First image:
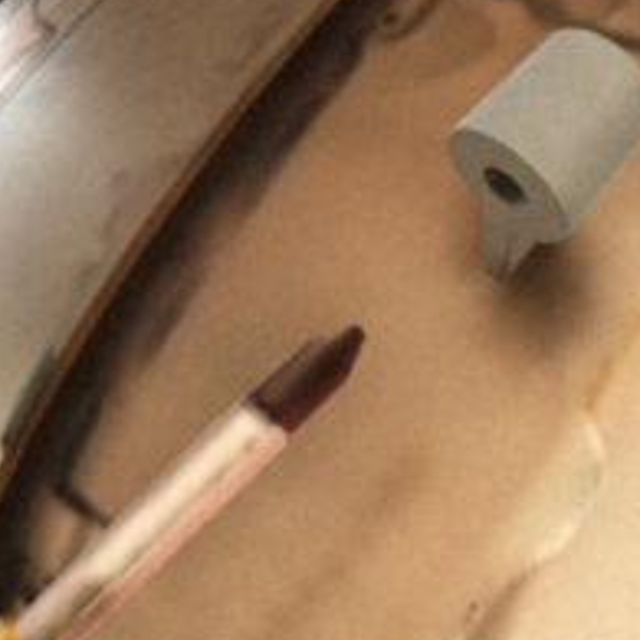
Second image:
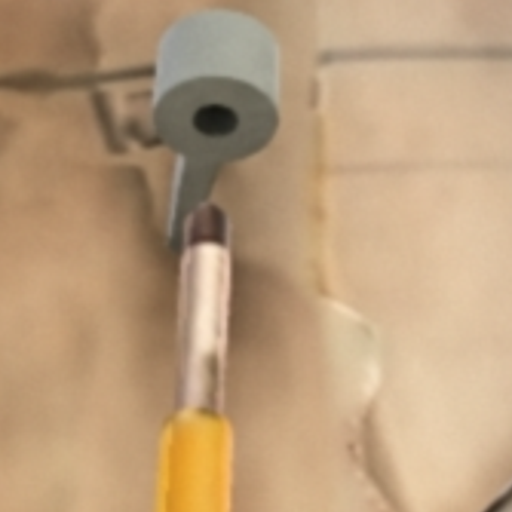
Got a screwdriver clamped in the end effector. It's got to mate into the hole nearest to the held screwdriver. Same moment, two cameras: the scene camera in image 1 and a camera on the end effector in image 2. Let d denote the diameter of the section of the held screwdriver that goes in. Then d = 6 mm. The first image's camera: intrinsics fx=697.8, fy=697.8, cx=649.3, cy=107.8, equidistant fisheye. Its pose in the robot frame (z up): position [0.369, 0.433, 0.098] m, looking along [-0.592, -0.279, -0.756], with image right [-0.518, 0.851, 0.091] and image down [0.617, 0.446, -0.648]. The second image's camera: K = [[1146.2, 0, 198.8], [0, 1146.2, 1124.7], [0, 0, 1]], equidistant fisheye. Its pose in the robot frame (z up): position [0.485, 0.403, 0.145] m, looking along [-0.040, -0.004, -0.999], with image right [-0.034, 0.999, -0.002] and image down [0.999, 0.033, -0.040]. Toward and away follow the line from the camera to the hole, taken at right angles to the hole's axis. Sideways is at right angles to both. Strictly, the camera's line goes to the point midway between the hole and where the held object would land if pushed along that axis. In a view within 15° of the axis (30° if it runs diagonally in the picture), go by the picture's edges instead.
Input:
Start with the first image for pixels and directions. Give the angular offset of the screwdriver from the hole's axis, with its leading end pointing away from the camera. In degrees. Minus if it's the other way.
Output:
9
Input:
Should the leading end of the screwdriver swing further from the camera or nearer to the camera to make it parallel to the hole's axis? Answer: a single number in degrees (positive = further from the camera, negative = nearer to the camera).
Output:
-9
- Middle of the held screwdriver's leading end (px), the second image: (208, 206)
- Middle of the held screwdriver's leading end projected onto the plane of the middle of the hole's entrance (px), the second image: (213, 108)
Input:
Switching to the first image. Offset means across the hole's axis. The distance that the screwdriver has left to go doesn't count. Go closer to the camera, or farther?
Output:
Farther.
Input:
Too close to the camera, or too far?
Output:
Too close.
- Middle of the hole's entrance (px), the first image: (505, 188)
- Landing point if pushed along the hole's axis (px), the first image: (502, 174)
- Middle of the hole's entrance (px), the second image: (215, 120)
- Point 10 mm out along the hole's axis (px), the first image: (450, 248)
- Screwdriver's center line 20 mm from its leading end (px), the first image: (219, 463)
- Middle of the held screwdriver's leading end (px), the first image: (359, 330)
